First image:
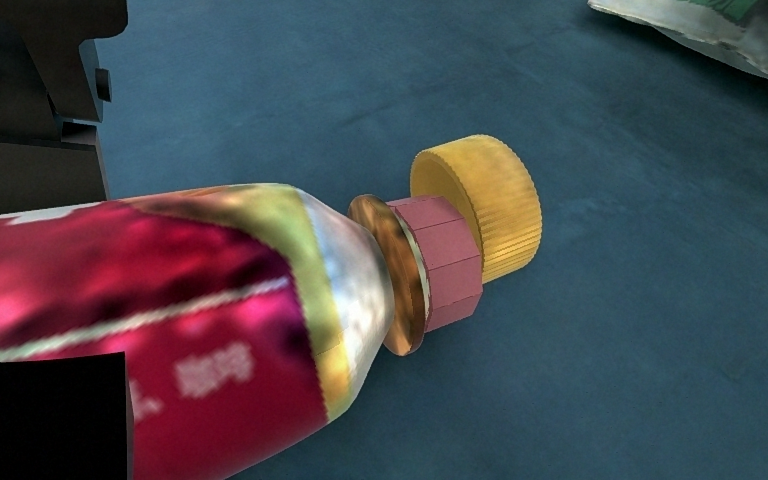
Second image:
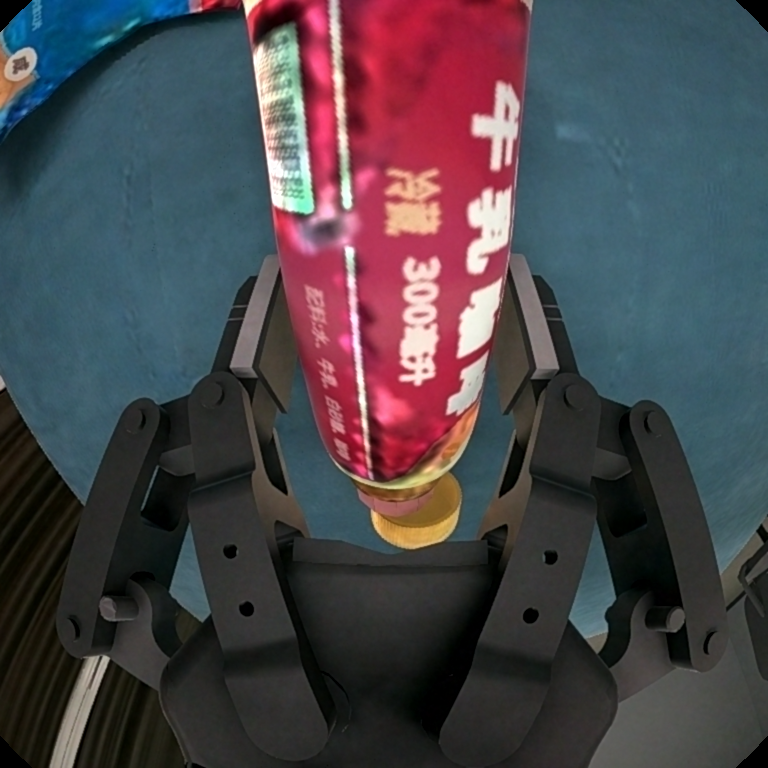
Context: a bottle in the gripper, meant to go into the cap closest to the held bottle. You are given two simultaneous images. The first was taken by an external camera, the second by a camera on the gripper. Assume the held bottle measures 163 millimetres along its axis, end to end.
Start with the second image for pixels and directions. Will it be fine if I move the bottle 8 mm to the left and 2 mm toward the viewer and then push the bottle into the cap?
Not yet. That move goes the wrong way. Tilt the bottle's rear end 10.6° away from the viewer, pivoting on its leading end. Move the bottle 8 mm to the right and 2 mm toward the viewer. Then slide it straight in.
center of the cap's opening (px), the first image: (440, 222)
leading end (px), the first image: (440, 256)
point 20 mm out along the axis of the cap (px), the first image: (370, 247)
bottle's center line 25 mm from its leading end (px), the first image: (348, 283)
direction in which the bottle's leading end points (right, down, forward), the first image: [0.91, -0.23, 0.35]
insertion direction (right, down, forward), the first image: [0.92, -0.33, 0.20]
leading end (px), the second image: (395, 482)
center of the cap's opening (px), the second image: (415, 491)
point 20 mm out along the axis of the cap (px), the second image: (417, 456)
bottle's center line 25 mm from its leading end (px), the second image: (395, 443)
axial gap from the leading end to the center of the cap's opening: 4 mm
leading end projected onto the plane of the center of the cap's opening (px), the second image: (395, 488)
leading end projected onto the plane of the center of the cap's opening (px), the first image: (453, 250)
